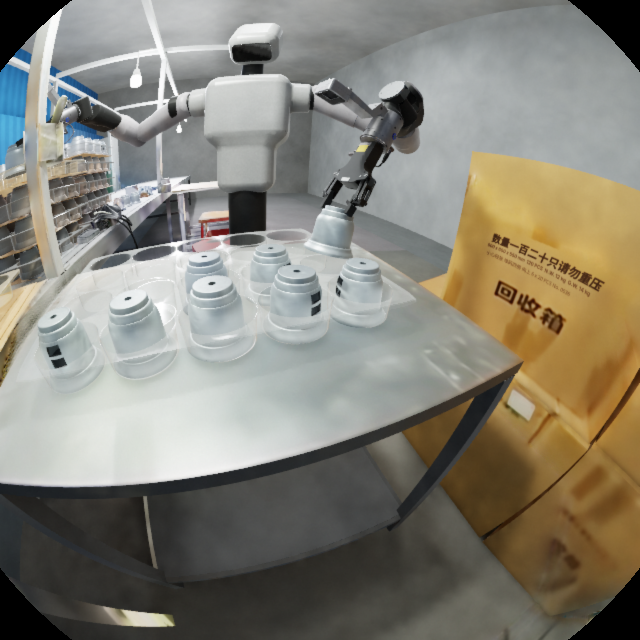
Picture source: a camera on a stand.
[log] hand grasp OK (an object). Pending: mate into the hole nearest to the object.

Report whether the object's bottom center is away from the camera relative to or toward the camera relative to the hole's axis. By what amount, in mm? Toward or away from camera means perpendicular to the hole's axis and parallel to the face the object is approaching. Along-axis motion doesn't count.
Unclear from this view: somewhere between 8.0 mm toward and 15.0 mm away. A closer look or another angle would help.

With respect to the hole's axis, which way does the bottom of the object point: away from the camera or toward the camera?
toward

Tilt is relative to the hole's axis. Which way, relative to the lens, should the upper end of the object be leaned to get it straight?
Toward the lens

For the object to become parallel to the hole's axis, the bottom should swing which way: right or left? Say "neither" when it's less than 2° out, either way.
right

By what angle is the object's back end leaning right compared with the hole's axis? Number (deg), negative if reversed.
9

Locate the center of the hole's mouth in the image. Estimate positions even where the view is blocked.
[328, 263]

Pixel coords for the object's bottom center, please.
[328, 252]

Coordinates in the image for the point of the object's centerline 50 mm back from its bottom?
[334, 225]

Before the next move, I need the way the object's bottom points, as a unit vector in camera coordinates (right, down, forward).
[-0.23, 0.90, 0.38]

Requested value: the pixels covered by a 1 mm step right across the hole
0.6

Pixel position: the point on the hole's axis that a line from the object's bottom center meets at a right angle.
[328, 253]

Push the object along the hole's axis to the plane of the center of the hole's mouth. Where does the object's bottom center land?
[327, 261]
